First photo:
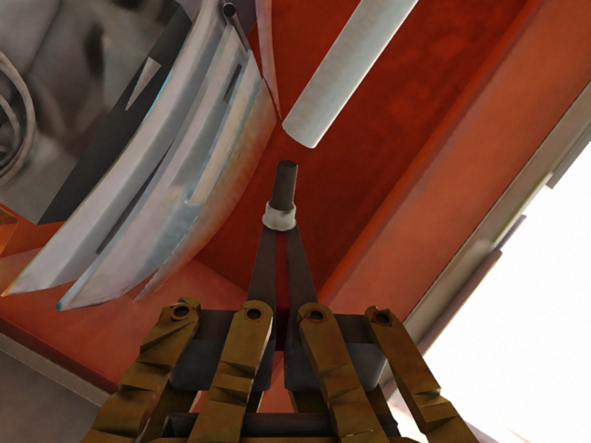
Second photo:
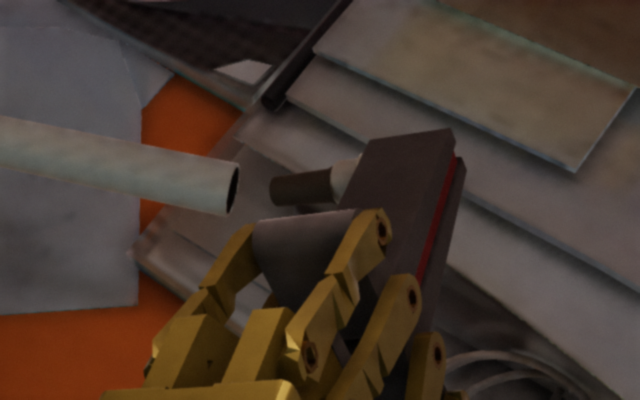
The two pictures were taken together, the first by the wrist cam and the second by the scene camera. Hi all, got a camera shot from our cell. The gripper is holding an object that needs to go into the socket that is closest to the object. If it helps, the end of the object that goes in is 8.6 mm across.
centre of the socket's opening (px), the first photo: (298, 135)
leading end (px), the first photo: (287, 163)
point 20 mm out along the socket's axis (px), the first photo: (271, 176)
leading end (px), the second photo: (274, 191)
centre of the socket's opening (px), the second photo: (232, 190)
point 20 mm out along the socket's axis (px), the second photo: (304, 205)
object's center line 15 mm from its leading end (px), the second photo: (325, 186)
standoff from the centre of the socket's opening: 12 mm
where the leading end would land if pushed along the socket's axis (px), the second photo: (233, 183)
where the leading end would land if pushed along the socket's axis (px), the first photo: (304, 139)
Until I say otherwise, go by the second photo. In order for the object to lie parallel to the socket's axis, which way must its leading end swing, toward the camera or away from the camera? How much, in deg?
18 deg toward
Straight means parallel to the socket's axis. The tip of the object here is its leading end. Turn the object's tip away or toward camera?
toward
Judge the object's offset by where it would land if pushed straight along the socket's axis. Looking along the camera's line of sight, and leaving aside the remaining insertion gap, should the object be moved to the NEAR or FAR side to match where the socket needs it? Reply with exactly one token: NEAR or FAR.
FAR
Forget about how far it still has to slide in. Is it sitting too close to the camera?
Yes
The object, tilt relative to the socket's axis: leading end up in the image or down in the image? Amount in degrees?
16 deg down
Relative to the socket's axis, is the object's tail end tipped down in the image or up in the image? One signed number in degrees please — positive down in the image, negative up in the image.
-16
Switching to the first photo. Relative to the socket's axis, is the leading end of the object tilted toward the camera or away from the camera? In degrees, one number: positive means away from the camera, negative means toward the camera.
-5
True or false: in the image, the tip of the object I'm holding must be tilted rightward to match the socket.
True
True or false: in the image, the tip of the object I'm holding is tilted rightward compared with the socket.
False
